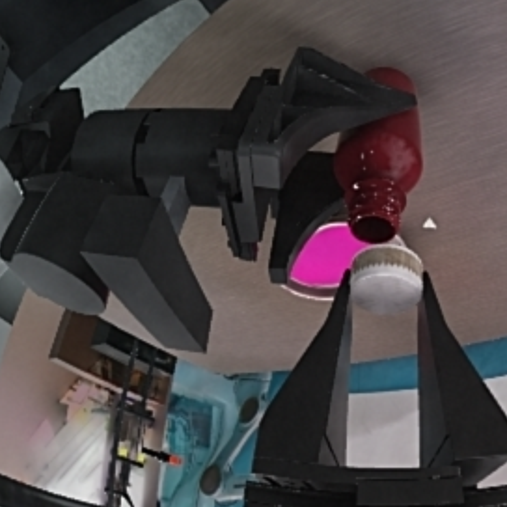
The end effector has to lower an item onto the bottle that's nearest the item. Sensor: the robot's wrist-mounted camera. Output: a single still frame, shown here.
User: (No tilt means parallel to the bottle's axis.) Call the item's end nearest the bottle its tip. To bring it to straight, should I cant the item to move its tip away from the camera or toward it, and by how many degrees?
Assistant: Tip toward the camera, 6°
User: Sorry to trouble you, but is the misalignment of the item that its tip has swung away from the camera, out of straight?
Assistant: Yes
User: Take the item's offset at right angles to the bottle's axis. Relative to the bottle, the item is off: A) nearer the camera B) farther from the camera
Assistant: A
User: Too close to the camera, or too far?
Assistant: Too close.
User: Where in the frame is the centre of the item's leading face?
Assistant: [386, 267]
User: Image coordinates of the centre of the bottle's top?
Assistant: [373, 230]
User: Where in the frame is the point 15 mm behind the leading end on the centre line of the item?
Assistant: [385, 296]
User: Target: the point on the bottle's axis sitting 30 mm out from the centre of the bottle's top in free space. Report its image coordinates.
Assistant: [370, 282]
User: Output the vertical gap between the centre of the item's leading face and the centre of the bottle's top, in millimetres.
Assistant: 28.5 mm
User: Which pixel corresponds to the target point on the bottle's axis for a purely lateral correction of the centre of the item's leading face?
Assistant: [370, 279]
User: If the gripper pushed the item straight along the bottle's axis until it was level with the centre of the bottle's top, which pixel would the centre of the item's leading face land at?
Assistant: [388, 217]
